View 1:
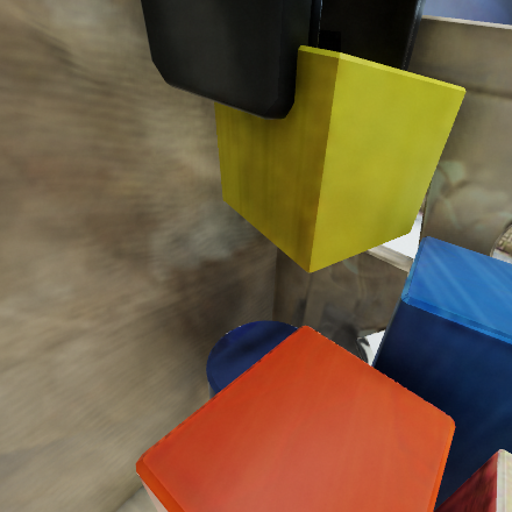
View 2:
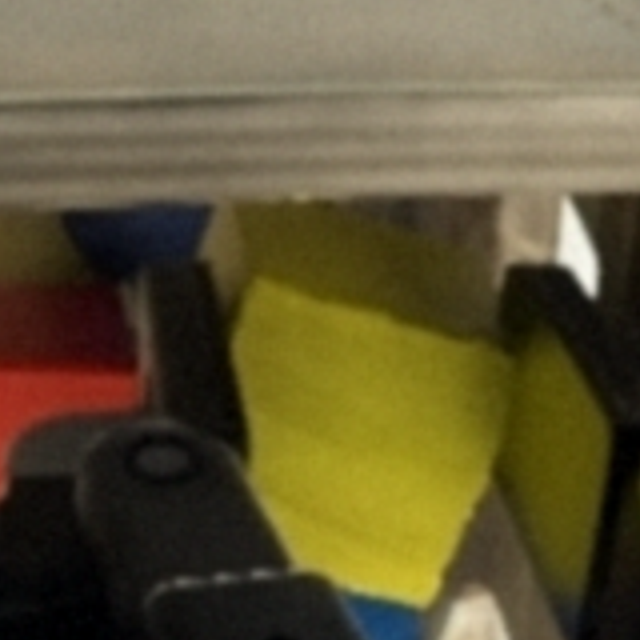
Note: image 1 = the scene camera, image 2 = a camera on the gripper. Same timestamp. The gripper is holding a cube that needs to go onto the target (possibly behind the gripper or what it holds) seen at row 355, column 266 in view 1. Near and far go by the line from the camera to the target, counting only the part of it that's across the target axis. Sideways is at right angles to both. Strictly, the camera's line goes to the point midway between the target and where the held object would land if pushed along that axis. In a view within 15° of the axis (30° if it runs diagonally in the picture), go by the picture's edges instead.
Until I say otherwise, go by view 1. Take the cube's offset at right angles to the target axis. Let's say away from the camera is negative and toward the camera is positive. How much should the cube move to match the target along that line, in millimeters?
+6.5 mm
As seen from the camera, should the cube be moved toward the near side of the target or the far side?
near
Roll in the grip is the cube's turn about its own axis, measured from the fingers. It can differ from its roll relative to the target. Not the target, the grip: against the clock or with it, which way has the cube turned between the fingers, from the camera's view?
with
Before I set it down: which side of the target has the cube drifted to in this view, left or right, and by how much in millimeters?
Right, 8.8 millimeters
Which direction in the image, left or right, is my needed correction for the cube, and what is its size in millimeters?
Left, 8.8 mm
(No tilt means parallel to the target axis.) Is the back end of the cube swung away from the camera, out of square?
No
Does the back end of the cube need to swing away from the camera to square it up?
Yes
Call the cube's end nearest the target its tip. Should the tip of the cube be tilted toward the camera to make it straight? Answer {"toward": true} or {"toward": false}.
{"toward": true}
